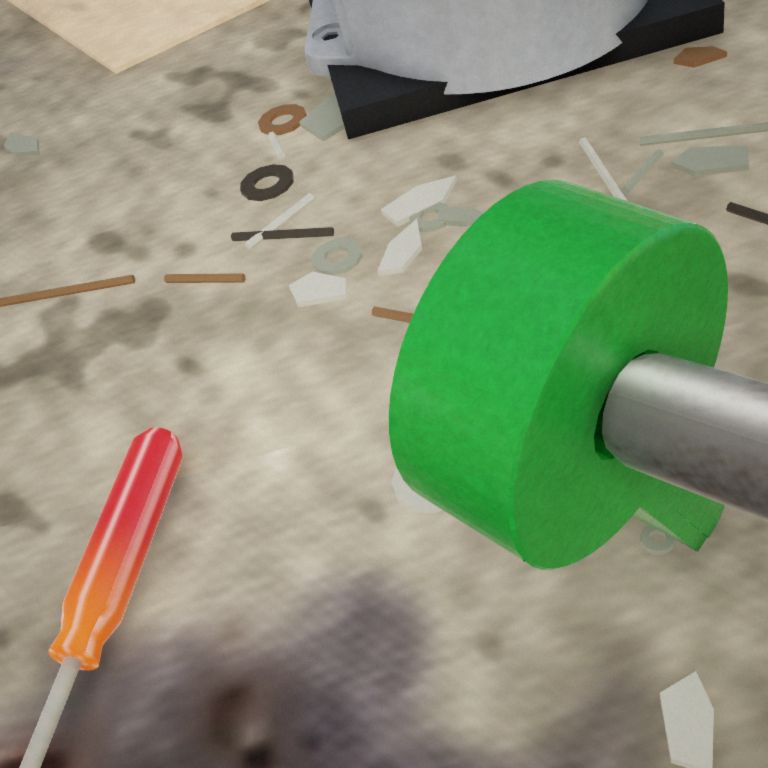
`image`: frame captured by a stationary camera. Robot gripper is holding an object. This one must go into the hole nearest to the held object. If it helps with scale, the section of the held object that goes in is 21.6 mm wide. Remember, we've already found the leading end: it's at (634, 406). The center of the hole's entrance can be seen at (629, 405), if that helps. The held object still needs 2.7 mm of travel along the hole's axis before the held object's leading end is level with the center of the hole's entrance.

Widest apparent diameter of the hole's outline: 120 px
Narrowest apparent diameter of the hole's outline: 48 px
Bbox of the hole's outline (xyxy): [594, 349, 663, 459]
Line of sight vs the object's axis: 60 degrees
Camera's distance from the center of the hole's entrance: 19.2 cm
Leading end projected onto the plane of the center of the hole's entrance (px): (621, 400)
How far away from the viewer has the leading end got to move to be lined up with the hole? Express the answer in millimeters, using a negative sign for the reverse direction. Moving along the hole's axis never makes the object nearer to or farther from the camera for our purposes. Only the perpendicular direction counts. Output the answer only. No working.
4.4
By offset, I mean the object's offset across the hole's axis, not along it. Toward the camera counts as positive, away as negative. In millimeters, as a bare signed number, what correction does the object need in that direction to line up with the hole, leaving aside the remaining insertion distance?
-4.4
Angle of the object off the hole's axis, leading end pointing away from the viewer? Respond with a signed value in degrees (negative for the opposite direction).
7
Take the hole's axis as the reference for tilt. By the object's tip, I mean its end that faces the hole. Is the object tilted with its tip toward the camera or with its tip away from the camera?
It's tilted 7° with its tip away from the camera.
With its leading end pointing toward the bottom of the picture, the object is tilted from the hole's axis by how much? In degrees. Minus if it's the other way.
6
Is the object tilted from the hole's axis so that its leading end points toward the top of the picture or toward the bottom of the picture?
Down
